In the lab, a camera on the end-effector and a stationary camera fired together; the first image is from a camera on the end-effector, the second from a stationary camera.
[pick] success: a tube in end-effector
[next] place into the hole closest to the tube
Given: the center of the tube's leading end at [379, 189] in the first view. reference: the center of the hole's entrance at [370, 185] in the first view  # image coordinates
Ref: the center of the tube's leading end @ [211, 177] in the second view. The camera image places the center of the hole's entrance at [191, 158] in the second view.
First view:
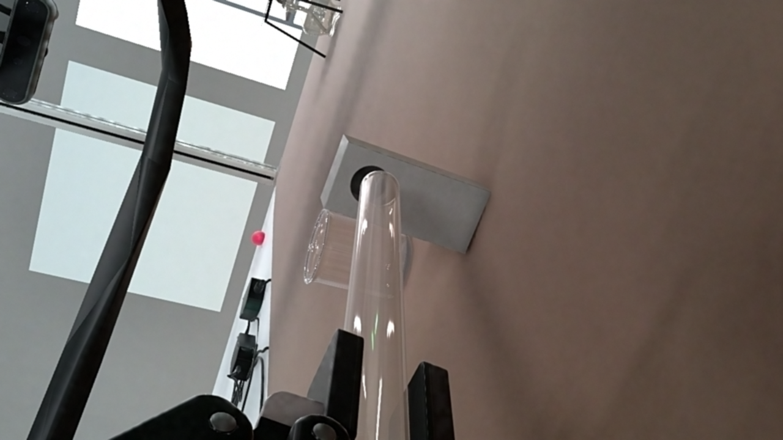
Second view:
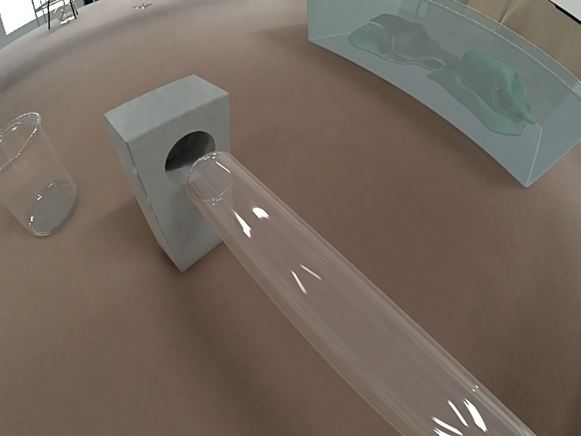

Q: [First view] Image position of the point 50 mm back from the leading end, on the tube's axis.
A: [378, 233]
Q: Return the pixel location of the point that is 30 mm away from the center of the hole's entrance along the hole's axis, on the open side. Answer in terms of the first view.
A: [380, 202]
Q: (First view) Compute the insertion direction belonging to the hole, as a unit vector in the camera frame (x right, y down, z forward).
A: [-0.18, -0.29, 0.94]
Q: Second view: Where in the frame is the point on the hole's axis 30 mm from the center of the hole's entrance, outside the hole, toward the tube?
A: [256, 215]
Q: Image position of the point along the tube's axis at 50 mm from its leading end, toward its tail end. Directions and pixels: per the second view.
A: [327, 299]
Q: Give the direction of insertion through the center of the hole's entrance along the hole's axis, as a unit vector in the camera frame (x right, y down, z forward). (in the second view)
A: [-0.74, -0.60, 0.32]
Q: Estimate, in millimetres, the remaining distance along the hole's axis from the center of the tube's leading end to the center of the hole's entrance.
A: 9 mm
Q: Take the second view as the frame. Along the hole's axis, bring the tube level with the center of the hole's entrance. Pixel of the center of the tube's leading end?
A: [195, 162]
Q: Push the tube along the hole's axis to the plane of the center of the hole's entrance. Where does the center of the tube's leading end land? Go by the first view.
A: [376, 184]
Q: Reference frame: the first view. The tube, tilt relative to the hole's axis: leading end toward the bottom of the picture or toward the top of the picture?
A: Up
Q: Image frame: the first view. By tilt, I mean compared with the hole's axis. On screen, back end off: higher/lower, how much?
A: Lower, 5°
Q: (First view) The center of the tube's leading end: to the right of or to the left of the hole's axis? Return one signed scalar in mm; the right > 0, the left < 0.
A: 3
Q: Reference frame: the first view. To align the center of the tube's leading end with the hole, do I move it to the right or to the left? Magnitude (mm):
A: Left, 3 mm
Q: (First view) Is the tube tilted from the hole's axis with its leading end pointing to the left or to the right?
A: Right
